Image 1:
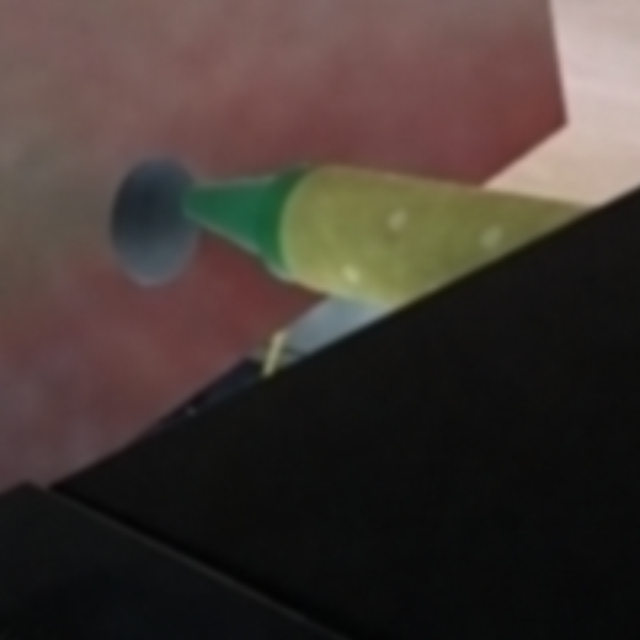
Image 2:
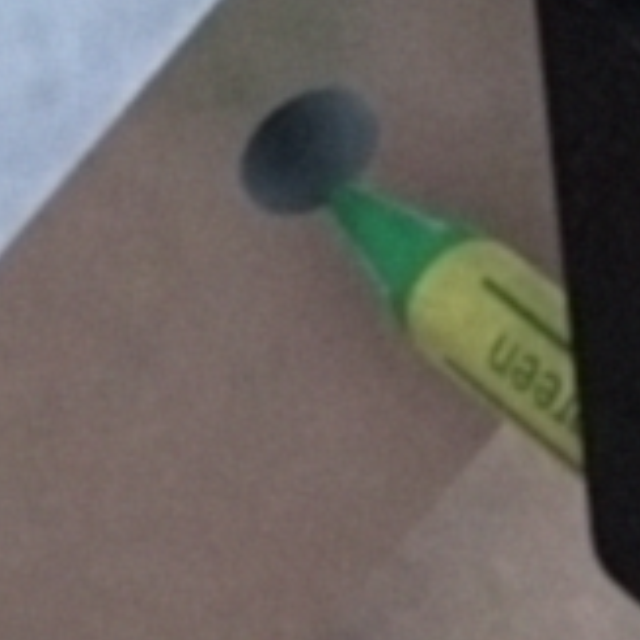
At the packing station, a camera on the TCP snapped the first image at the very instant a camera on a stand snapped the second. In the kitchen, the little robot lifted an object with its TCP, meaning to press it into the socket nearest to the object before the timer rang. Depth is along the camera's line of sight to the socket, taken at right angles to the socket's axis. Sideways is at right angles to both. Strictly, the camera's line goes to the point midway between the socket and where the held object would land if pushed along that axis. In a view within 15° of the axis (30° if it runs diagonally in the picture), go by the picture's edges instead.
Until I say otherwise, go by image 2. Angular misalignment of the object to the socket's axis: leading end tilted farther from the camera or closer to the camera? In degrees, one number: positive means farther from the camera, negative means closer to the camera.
2.2
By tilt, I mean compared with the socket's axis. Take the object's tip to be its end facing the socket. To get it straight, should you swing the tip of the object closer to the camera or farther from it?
closer
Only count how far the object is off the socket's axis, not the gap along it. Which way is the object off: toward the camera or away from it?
Away from the camera, 1.6 mm.
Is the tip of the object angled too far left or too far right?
Too far left
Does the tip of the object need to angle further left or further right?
Further right
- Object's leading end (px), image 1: (190, 200)
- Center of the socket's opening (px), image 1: (157, 220)
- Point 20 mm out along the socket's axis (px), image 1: (382, 244)
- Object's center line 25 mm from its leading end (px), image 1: (456, 253)
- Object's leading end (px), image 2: (339, 197)
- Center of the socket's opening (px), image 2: (309, 152)
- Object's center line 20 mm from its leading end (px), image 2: (519, 345)
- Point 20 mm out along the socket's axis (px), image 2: (457, 338)
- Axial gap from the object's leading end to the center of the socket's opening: 3.0 mm
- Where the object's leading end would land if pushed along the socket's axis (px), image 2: (317, 170)
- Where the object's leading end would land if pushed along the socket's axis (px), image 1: (159, 197)
